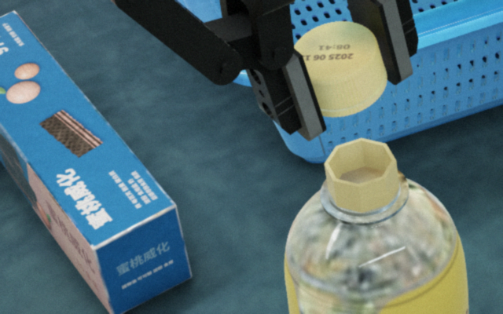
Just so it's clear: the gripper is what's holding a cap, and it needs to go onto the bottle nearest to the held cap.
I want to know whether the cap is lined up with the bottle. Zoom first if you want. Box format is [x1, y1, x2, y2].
[220, 0, 440, 220]
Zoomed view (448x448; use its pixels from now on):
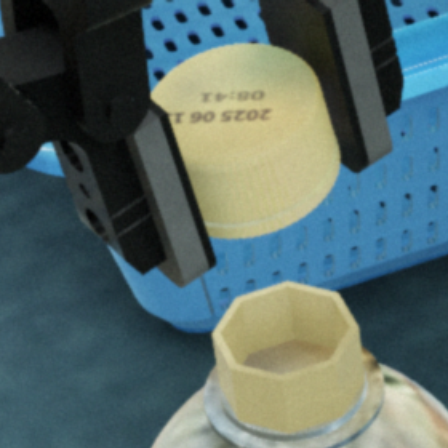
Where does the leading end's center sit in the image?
(250, 173)
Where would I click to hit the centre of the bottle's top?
(285, 330)
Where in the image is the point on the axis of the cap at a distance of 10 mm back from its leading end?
(237, 130)
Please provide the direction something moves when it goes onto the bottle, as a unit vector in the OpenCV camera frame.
[0.15, 0.73, 0.66]
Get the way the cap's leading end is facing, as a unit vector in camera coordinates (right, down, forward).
[0.25, 0.67, 0.70]
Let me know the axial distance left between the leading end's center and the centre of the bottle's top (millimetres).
34 mm
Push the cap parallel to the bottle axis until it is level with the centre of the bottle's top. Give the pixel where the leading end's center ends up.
(271, 324)
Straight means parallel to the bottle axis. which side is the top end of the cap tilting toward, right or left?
left
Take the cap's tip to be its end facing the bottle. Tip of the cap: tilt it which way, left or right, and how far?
6° to the left
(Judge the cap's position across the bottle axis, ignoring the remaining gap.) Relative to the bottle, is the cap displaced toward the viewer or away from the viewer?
Away from the viewer
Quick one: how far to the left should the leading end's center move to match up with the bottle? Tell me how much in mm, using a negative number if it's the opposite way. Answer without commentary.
-2
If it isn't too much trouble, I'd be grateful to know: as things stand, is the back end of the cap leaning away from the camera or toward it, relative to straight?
Toward
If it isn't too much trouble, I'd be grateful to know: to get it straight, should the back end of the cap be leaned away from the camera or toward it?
Away
